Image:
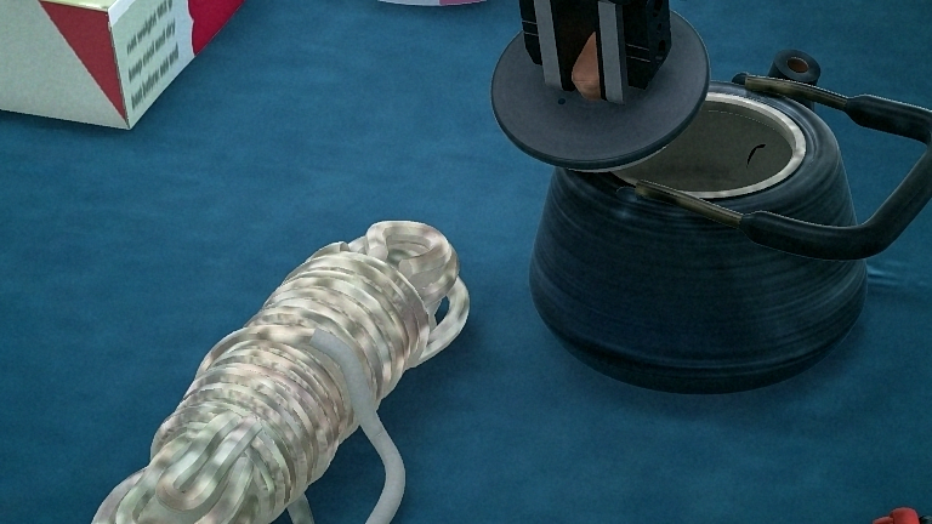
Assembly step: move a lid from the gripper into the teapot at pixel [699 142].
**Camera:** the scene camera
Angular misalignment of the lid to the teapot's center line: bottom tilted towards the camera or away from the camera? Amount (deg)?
20° away

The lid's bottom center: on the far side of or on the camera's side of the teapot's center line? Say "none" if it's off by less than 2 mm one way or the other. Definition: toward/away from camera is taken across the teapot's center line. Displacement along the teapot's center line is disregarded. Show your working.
Bottom at [605, 106], teapot at [699, 142]
Gap along the axis ≈ 13.5 mm
Pushed straight in, it lands at [605, 148]
Its miss has a component of 7.1 px towards the camera
Scale that way ≈ 1.79 px/mm
Offset = 7.1 / 1.79 = 4.0 mm
=> camera's side

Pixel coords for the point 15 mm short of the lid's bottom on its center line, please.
[597, 71]

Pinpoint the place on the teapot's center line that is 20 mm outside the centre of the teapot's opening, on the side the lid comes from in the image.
[701, 80]

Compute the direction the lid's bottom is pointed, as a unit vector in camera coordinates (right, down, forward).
[0.18, 0.61, 0.77]

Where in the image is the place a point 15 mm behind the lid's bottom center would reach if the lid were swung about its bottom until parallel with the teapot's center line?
[606, 59]

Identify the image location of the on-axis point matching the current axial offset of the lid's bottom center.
[700, 101]

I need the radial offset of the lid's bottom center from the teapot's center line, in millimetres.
26.8
